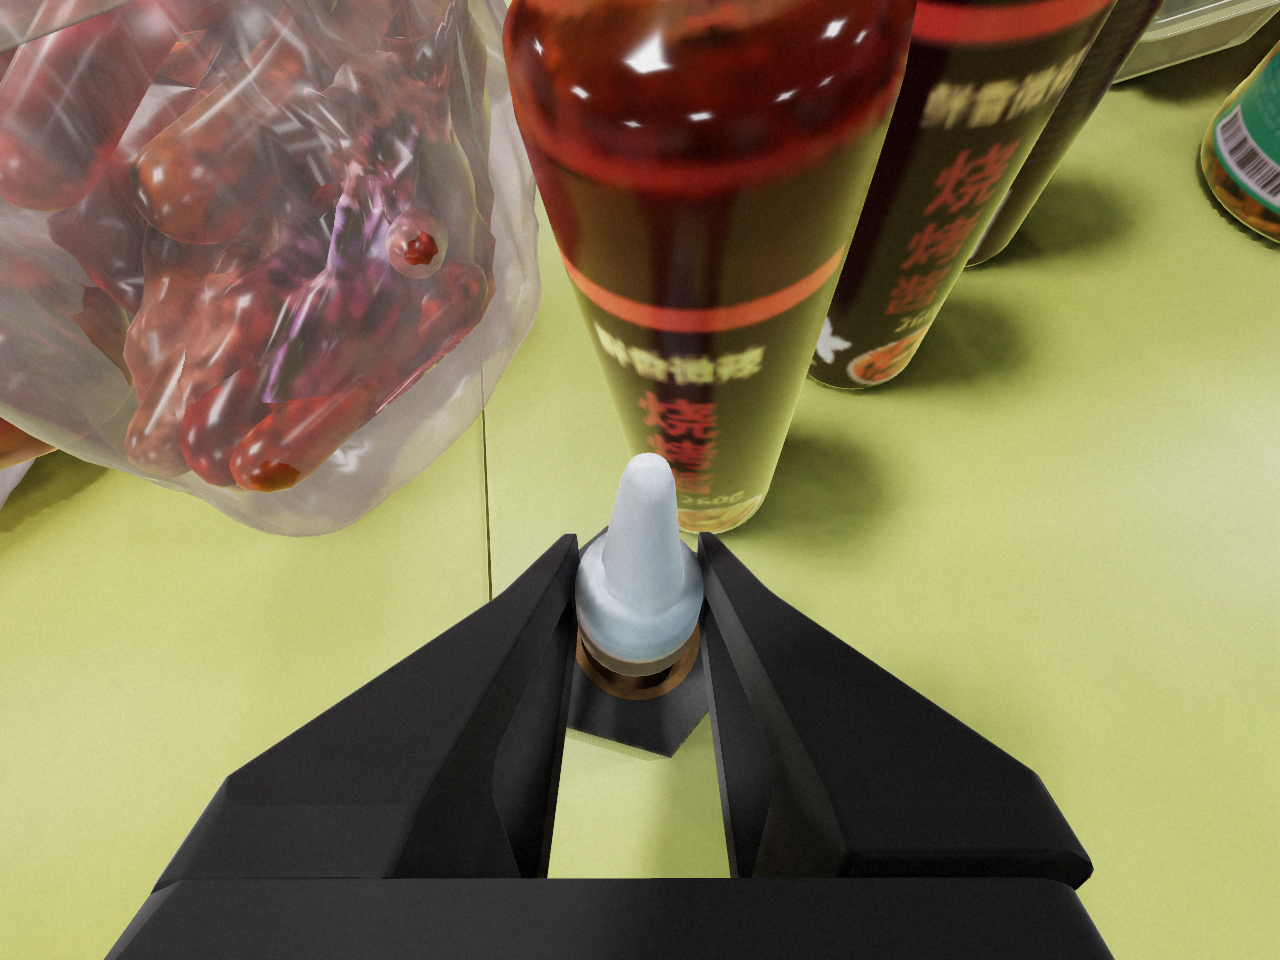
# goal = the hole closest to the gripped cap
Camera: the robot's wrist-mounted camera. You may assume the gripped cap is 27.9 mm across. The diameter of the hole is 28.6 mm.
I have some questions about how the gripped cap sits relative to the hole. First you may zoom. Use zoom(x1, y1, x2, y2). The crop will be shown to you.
zoom(550, 370, 870, 690)
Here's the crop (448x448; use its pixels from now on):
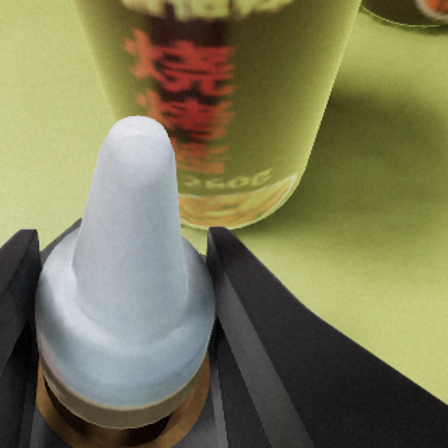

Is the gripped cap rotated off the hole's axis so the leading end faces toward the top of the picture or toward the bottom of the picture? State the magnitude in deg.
5 degrees down

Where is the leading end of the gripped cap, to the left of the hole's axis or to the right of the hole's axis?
Left

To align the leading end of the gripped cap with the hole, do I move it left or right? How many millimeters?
1.7 mm right

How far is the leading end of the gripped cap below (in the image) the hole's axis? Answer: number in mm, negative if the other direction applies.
-0.3

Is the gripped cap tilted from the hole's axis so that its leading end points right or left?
Right

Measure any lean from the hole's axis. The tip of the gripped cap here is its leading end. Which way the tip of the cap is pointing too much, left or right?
It points too much to the right.

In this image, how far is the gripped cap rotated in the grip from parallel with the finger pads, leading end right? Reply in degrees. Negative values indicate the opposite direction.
-3
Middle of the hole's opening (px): [121, 362]
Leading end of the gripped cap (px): [121, 345]
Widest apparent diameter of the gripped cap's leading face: 165 px
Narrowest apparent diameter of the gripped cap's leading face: 159 px
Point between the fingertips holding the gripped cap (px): [123, 257]
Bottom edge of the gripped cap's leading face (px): [121, 430]
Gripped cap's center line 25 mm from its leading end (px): [127, 280]
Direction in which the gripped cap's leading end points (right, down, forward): [-0.04, 0.58, 0.81]

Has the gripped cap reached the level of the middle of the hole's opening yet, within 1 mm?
No
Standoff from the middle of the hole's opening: 10.7 mm
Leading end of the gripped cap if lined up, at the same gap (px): [131, 347]
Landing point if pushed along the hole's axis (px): [111, 360]
